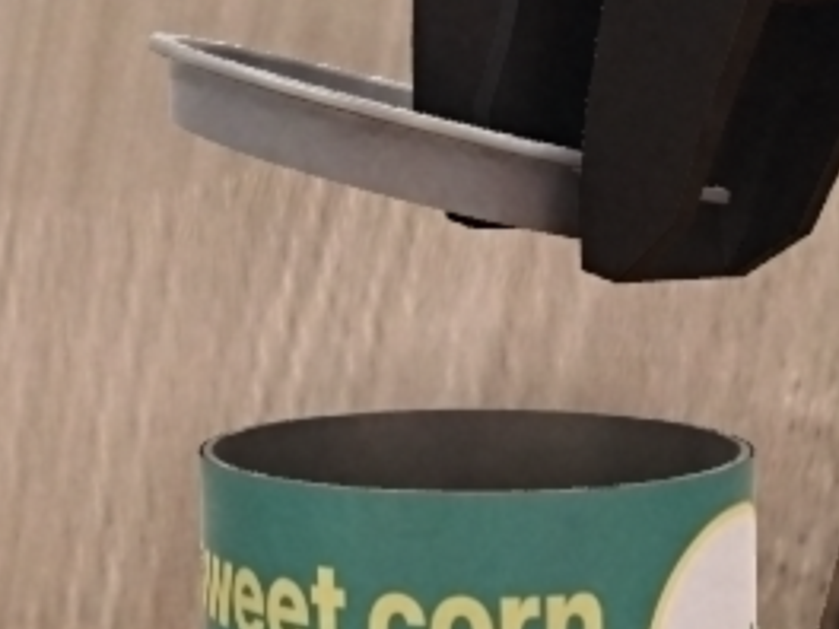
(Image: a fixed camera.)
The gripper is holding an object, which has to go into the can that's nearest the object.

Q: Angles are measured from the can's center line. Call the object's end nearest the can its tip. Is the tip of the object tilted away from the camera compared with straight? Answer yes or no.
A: yes

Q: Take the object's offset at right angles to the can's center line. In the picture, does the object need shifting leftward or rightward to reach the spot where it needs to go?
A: It needs shifting rightward.

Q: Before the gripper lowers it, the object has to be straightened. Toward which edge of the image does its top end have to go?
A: Left

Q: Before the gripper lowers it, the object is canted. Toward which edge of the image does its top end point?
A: Right

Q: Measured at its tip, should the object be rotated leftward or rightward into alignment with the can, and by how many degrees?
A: Rightward, 16°
